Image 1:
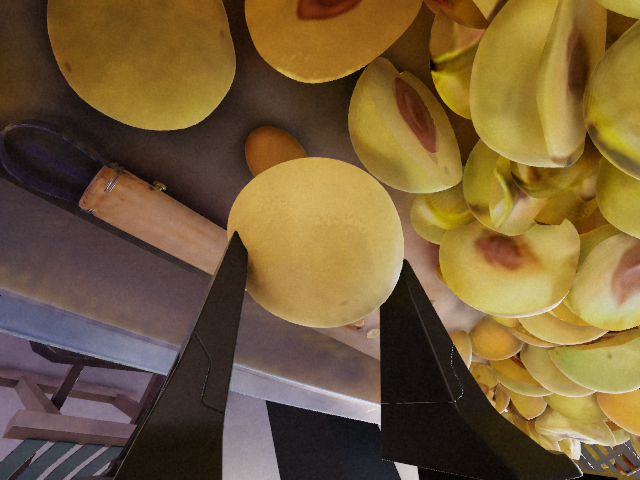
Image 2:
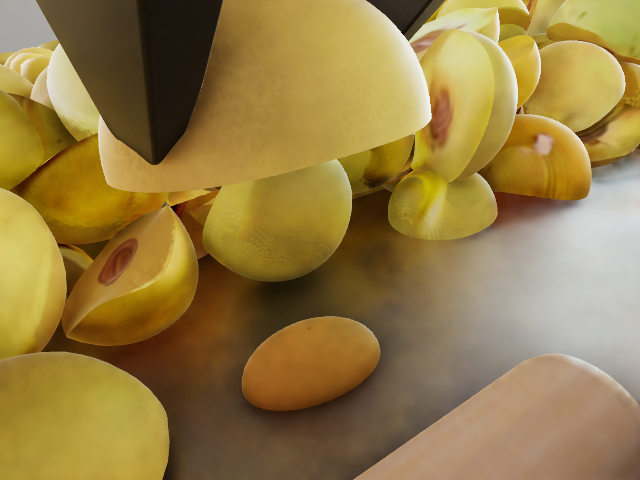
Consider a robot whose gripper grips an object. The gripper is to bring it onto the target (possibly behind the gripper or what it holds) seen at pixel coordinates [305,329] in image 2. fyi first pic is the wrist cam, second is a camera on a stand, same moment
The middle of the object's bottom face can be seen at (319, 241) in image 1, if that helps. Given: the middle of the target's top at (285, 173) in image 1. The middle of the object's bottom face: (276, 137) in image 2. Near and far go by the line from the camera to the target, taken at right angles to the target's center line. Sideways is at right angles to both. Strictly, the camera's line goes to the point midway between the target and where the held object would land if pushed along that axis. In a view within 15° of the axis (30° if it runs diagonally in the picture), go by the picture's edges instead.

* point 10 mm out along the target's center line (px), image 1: (290, 182)
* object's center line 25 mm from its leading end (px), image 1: (337, 289)
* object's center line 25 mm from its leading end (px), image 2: (246, 6)
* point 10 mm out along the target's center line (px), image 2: (299, 299)
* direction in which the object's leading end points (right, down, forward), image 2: [0.17, 0.87, 0.46]
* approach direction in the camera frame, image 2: [0.15, 0.91, 0.39]
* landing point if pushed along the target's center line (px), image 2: (313, 328)
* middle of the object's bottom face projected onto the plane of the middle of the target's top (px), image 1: (287, 177)

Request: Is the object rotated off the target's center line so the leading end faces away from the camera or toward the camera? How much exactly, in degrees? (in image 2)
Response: away, 4.3°

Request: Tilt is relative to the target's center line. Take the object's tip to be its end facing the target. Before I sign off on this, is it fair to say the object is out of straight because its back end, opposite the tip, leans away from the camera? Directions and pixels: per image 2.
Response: No

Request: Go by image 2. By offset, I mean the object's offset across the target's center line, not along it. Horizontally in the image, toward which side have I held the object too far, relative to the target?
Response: The right.

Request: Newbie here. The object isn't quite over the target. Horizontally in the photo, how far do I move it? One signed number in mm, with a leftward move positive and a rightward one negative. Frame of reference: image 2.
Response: +2.3 mm

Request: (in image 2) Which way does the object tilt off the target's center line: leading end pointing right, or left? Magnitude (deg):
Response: right, 1.5°
